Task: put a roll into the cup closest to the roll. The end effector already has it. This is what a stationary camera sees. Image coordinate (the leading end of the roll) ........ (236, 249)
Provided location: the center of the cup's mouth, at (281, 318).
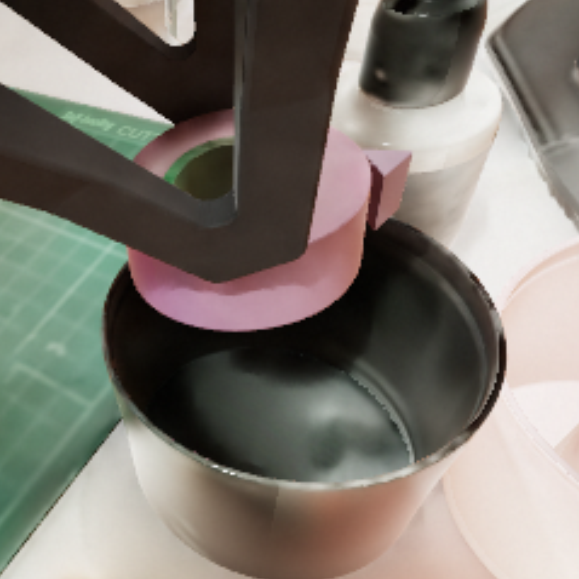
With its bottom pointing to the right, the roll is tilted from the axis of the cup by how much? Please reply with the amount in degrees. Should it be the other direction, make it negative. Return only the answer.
2
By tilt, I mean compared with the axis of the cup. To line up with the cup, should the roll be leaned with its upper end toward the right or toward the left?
Its upper end should be leaned toward the right.
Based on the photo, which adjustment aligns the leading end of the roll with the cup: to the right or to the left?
right
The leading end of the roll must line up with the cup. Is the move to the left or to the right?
right
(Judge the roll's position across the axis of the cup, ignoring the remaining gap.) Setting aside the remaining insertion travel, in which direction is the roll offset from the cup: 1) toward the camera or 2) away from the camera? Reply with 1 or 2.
2
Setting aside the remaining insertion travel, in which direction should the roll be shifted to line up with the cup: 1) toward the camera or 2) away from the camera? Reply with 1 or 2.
1
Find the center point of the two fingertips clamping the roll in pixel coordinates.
(235, 179)
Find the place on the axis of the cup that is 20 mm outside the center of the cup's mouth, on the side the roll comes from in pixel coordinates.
(291, 241)
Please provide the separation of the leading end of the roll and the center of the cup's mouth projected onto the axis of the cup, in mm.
1 mm
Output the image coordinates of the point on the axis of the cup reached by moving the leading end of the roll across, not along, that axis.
(282, 313)
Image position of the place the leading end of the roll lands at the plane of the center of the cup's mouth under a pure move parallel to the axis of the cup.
(236, 253)
